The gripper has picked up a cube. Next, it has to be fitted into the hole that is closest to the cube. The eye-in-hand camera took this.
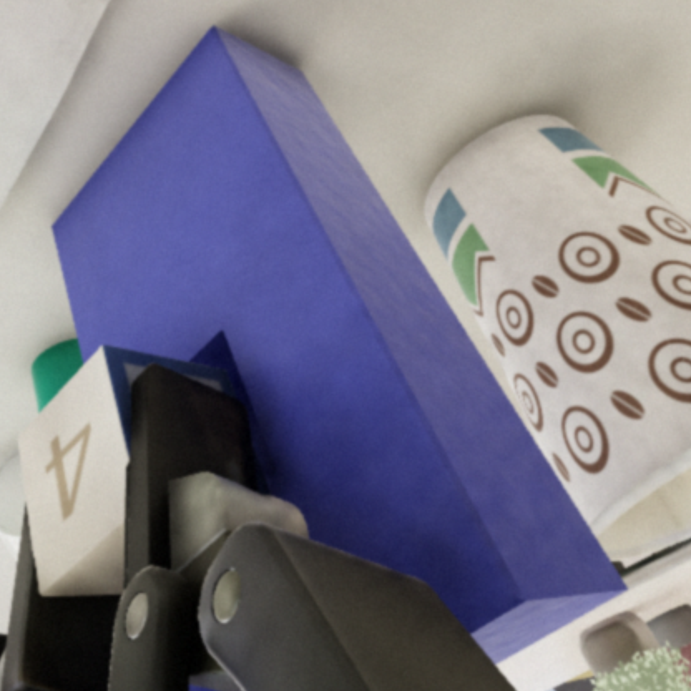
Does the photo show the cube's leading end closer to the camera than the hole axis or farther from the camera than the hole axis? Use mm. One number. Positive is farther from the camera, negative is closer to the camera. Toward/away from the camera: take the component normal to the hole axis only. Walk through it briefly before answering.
Leading end at (203, 478), hole at (198, 439)
Gap along the axis ≈ 0.9 mm
Pushed straight in, it lands at (206, 478)
Its miss has a component of 10.5 px closer to the camera
Scale that way ≈ 3.39 px/mm
Offset = 10.5 / 3.39 = 3.1 mm
Answer: -3.1
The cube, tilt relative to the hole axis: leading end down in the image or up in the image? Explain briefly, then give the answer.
Leading end at (203, 478)
30 mm back along its center line: (71, 466)
If it were straight, that would be at (71, 471)
The difference has a component of 5.0 px up in the image
At about 6.3 px/mm, that's 5.0 / 6.3 = 0.8 mm
Its tail end leans asin(0.8 / 30) = 2° that way, so its leading end points down in the image
Answer: down
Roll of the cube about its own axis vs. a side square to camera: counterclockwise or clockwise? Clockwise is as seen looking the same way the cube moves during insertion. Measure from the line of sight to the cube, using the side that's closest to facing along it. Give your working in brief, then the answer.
Across its leading end, its midline runs from (182, 410) to (226, 556)
Square to the camera, that would run from (210, 398) to (195, 564)
So it's rolled about 33° counterclockwise
Answer: counterclockwise
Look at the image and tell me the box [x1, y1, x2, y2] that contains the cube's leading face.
[141, 368, 279, 595]
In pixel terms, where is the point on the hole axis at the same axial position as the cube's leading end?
(195, 439)
